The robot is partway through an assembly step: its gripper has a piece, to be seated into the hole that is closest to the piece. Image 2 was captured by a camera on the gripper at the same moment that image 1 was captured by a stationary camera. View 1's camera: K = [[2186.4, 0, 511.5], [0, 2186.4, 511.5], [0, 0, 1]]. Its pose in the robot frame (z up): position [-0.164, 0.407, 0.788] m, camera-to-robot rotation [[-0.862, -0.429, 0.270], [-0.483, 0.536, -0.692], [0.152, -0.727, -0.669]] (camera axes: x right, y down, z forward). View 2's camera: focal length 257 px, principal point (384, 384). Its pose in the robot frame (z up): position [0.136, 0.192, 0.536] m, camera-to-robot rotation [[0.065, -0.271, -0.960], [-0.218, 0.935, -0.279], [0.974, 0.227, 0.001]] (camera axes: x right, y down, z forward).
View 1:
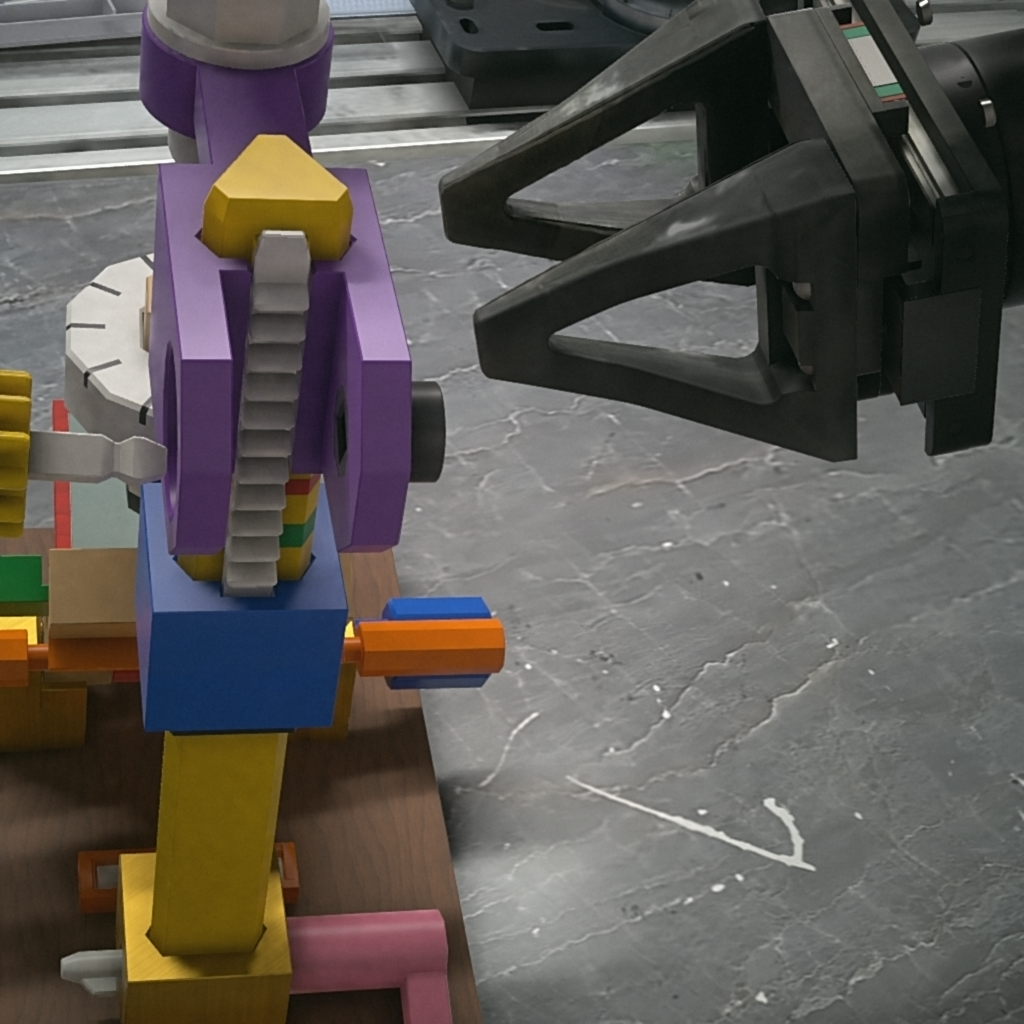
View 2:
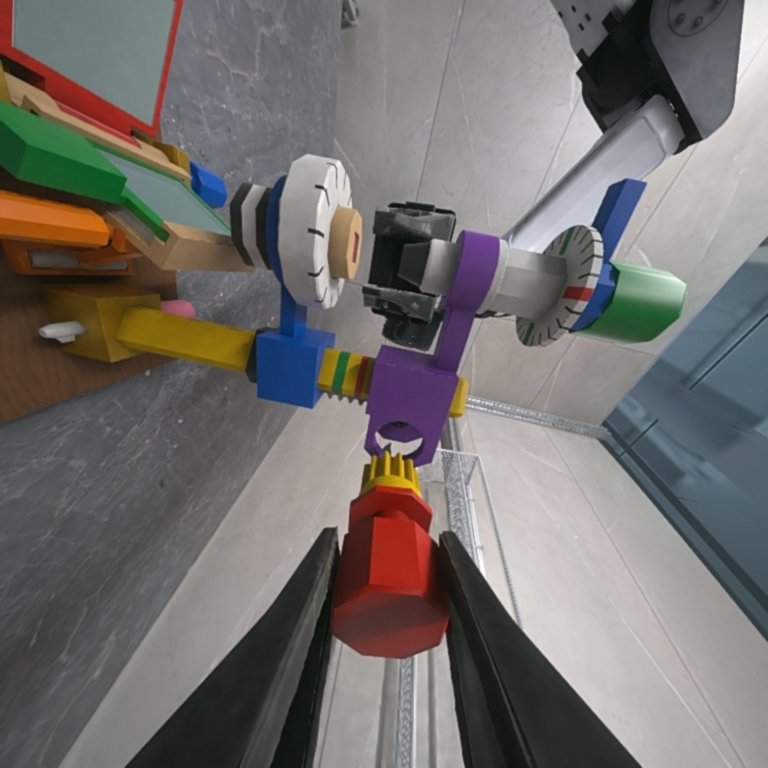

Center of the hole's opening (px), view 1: (341, 431)
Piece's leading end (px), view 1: (165, 463)
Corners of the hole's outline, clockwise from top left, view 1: (343, 402), (346, 446), (339, 461), (336, 417)
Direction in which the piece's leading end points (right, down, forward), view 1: [0.97, 0.05, 0.24]
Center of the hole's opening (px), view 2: (399, 418)
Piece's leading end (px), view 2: (390, 446)
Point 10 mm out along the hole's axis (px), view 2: (399, 426)
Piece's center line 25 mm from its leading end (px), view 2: (389, 476)
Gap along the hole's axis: 28.8 mm
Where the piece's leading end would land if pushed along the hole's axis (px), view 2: (393, 420)
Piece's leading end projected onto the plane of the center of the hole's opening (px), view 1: (341, 462)
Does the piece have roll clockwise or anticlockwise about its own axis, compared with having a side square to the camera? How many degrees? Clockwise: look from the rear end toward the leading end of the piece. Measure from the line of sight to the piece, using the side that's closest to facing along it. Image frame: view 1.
10 degrees anticlockwise
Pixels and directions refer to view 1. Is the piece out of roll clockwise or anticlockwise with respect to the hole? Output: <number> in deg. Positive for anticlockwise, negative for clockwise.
-9
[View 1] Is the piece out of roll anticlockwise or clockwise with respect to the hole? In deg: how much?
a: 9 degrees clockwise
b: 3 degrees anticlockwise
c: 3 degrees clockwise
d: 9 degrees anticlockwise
a
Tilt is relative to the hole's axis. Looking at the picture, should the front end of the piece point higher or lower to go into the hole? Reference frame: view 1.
higher
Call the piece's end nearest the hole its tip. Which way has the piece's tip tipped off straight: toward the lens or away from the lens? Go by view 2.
Away from the lens, by 2°.
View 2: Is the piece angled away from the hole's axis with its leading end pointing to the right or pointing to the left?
Left
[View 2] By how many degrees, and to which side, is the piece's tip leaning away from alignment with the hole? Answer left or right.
3 degrees, left
